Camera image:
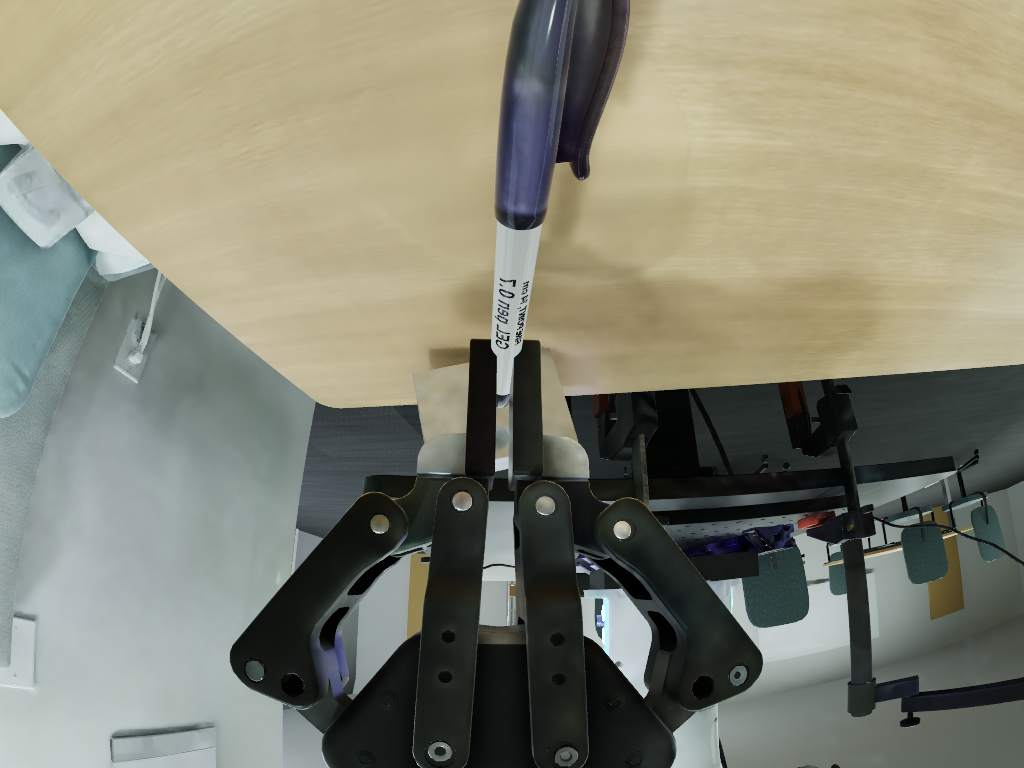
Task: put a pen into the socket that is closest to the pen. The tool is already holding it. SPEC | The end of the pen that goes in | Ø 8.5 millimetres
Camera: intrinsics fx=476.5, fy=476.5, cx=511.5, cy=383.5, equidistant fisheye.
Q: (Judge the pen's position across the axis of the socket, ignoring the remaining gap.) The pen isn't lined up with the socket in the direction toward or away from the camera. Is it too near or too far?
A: Too near
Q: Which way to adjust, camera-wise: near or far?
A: Far.
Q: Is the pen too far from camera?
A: No
